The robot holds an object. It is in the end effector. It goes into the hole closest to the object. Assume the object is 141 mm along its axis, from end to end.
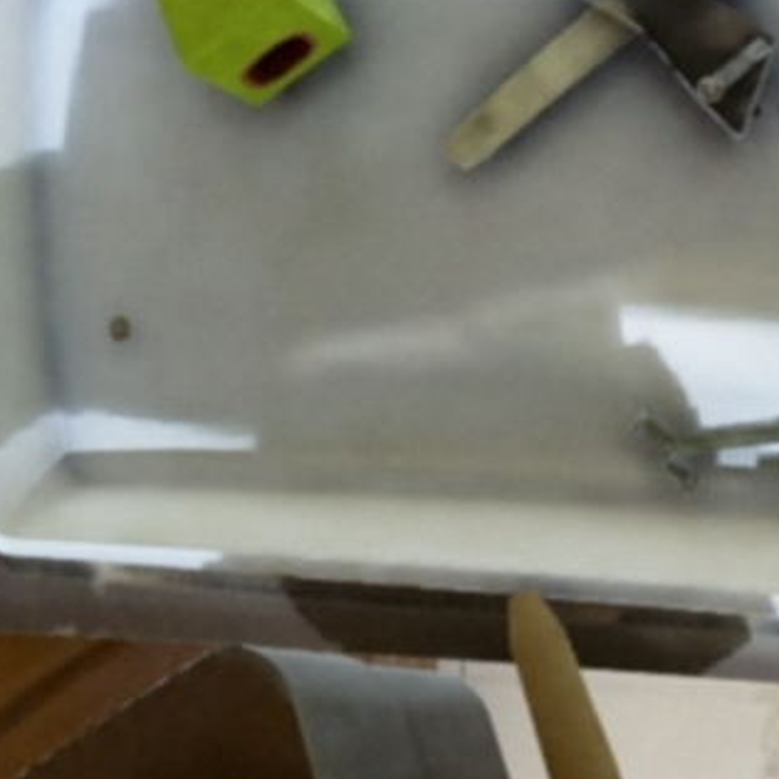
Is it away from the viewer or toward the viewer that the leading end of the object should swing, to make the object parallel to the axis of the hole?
Toward
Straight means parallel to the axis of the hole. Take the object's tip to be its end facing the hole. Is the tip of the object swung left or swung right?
It's swung right.
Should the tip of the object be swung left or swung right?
It should be swung left.
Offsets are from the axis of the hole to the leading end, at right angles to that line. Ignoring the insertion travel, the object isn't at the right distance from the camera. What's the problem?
It's too far from the camera.
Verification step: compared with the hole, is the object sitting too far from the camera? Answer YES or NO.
YES
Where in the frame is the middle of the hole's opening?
(279, 61)
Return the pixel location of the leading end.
(522, 595)
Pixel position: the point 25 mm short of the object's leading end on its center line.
(566, 725)
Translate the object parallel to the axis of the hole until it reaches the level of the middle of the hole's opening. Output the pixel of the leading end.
(280, 71)
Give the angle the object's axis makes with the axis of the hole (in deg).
16°
